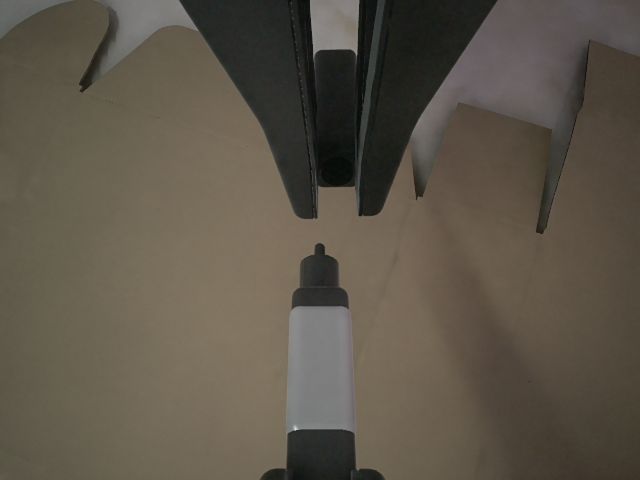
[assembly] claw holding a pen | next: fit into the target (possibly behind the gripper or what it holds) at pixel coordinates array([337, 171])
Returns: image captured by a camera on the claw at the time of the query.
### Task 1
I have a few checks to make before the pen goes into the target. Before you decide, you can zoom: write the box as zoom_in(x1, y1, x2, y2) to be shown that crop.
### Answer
zoom_in(180, 110, 480, 410)
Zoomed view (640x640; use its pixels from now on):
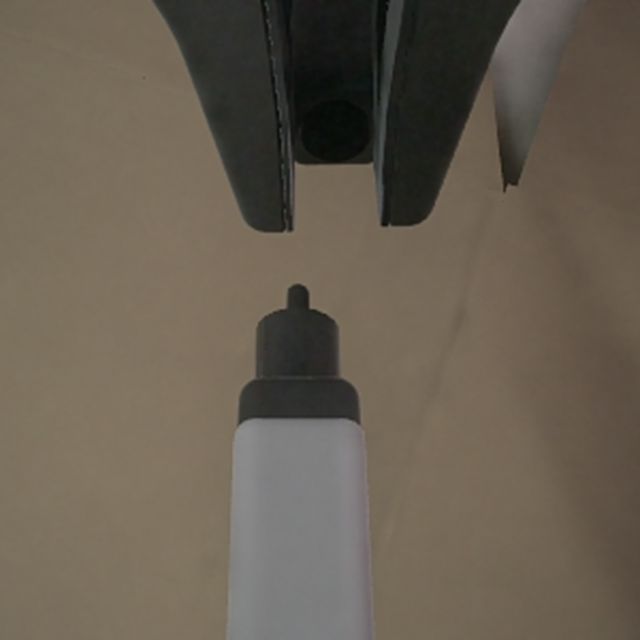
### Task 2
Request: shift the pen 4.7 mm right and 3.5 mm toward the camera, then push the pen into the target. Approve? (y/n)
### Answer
No. Tilt the pen's rear end 7 degrees away from the camera, pivoting on its leading end. Then make that move, and push it straight in.
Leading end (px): (297, 286)
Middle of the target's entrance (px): (335, 130)
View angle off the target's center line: 50 degrees
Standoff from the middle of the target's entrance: 20.2 mm
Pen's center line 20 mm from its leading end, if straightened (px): (297, 444)
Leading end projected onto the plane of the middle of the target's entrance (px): (297, 149)
